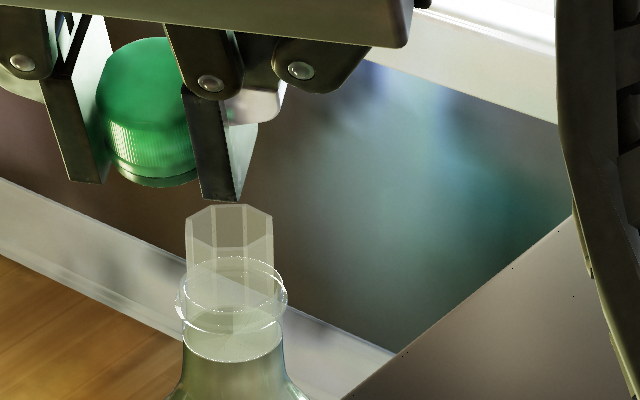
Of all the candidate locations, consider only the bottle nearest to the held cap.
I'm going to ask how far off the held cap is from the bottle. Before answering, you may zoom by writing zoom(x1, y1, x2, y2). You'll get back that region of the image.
zoom(10, 20, 310, 320)
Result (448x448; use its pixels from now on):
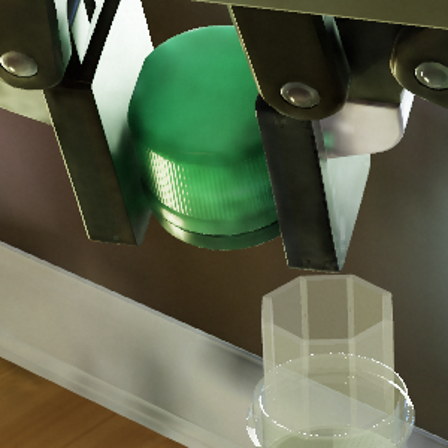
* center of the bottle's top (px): [327, 308]
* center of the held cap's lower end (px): [233, 181]
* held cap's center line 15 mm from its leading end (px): [219, 115]
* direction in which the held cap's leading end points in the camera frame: [0.05, 0.60, 0.80]
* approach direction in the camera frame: [0.00, 0.85, 0.52]
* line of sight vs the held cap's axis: 39.5°
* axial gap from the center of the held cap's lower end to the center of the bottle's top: 23 mm
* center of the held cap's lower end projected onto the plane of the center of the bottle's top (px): [240, 313]
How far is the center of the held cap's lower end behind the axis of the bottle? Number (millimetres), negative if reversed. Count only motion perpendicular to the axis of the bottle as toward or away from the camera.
0
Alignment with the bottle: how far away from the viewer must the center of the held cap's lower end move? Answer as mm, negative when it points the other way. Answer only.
0
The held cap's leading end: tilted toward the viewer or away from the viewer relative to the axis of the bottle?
away
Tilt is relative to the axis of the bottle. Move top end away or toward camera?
away
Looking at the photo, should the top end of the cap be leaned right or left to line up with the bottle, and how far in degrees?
Right, 4.8°
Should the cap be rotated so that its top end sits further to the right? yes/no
yes
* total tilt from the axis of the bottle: 22.2°
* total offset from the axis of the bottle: 13 mm
